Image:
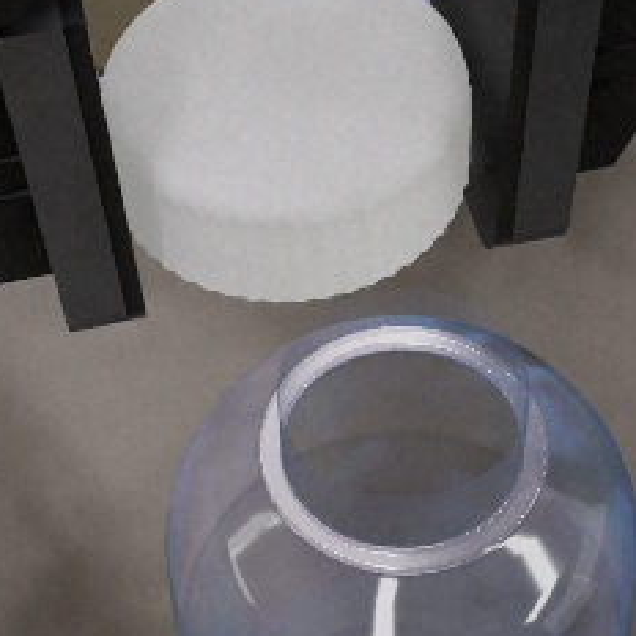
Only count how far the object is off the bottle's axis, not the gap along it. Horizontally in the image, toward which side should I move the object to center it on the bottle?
The right.
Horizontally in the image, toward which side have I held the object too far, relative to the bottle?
The left.
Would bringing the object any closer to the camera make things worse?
No
